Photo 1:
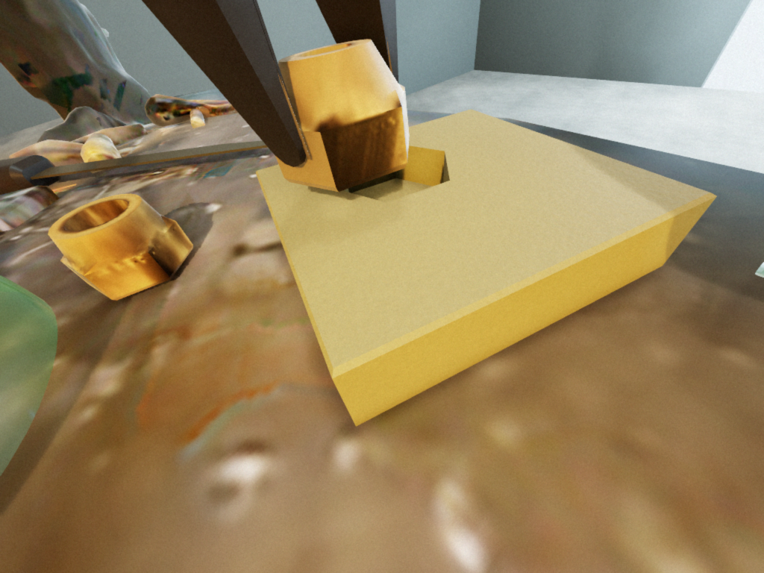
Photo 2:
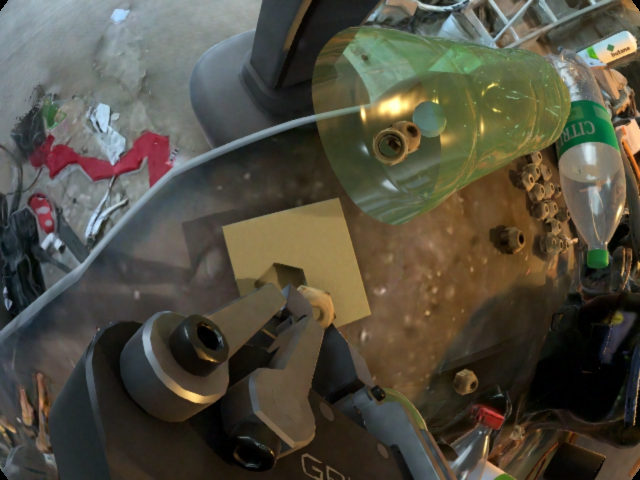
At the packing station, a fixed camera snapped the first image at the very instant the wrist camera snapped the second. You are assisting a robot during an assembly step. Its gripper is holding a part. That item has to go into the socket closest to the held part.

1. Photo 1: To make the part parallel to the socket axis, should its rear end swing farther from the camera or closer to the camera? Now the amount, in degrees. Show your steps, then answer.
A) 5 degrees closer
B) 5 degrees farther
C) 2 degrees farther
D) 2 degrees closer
If it were straight, the part would be seen about 68° from end-on
It's seen about 70° from end-on
Its rear end leans 70 - 68 = 2° farther from the camera, so its leading end points closer to the camera
Final answer: D
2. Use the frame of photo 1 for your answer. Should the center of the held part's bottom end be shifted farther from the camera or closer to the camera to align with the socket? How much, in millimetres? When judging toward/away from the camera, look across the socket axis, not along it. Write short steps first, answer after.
Leading end at x=350, y=161, socket at x=390, y=168
Gap along the axis ≈ 8.6 mm
Pushed straight in, it lands at x=357, y=198
Its miss has a component of 25.6 px closer to the camera
Scale that way ≈ 1.91 px/mm
Offset = 25.6 / 1.91 = 13.4 mm
Final answer: Farther, 13.4 mm
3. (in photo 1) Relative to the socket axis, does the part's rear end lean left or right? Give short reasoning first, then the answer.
Leading end at x=350, y=161
10 mm back along its center line: x=338, y=107
If it were straight, that would be at x=340, y=107
The difference has a component of 2.7 px left
At about 5.43 px/mm, that's 2.7 / 5.43 = 0.5 mm
Its rear end leans asin(0.5 / 10) = 3° that way, so its leading end points right
Final answer: Left
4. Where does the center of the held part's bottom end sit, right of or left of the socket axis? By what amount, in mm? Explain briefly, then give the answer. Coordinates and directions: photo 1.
Leading end at x=350, y=161, socket at x=390, y=168
Gap along the axis ≈ 8.6 mm
Pushed straight in, it lands at x=357, y=198
Its miss has a component of 36.1 px left
Scale that way ≈ 4.08 px/mm
Offset = 36.1 / 4.08 = 8.8 mm
Final answer: Left, 8.8 mm
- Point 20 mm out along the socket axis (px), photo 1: x=382, y=75
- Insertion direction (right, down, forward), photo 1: [0.11, 0.69, 0.72]
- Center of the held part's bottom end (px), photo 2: x=307, y=308
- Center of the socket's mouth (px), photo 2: x=282, y=289
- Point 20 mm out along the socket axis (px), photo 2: x=287, y=293
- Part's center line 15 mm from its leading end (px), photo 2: x=312, y=314
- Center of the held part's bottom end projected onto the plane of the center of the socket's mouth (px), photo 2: x=304, y=306
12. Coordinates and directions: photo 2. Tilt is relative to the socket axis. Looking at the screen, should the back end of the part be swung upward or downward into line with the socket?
upward
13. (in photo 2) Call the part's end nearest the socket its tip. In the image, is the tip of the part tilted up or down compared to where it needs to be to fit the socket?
up
